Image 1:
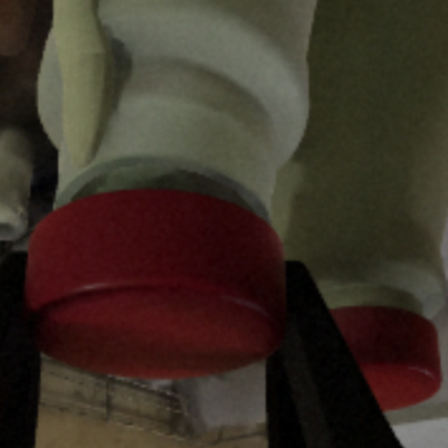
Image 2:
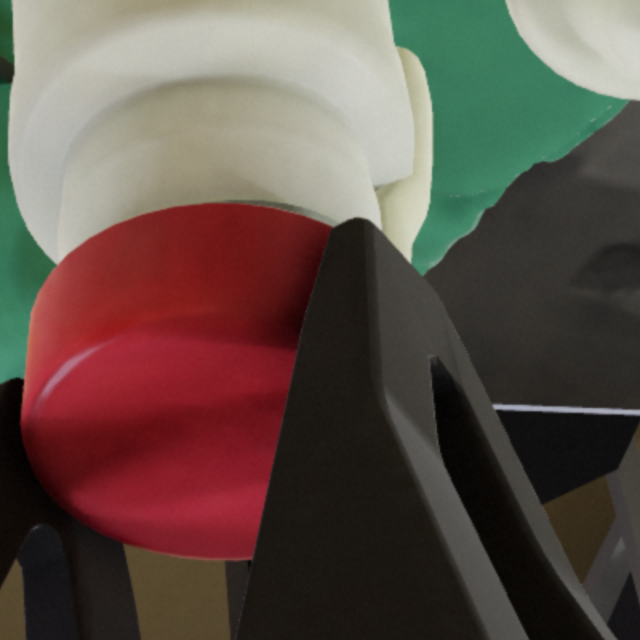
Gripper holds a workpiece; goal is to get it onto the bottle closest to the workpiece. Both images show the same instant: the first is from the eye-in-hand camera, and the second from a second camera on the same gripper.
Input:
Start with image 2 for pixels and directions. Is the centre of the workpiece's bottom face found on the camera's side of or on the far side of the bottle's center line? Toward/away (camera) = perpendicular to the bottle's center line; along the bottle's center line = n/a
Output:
Camera's side

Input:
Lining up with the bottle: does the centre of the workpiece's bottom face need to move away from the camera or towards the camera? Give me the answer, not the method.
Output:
Away

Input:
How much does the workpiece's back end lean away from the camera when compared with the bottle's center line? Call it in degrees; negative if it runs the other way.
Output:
-1

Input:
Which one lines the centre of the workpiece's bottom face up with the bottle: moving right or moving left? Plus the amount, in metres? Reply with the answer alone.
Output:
Right, 0.0011 m

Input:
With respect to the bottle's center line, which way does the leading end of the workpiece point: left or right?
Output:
Right
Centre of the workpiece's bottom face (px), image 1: (157, 260)
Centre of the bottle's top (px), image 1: (159, 228)
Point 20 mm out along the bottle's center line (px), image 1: (147, 348)
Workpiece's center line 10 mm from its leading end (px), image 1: (156, 320)
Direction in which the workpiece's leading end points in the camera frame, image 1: [0.00, -0.92, 0.39]
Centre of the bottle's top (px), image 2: (233, 317)
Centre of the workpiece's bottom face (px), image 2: (223, 343)
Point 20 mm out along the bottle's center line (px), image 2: (247, 474)
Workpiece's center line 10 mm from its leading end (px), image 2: (222, 421)
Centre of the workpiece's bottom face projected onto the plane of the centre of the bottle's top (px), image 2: (221, 308)
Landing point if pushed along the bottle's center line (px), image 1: (160, 234)

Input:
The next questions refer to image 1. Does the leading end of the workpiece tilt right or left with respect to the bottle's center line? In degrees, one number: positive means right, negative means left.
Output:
-3

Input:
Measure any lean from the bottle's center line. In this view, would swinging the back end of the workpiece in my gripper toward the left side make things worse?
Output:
No
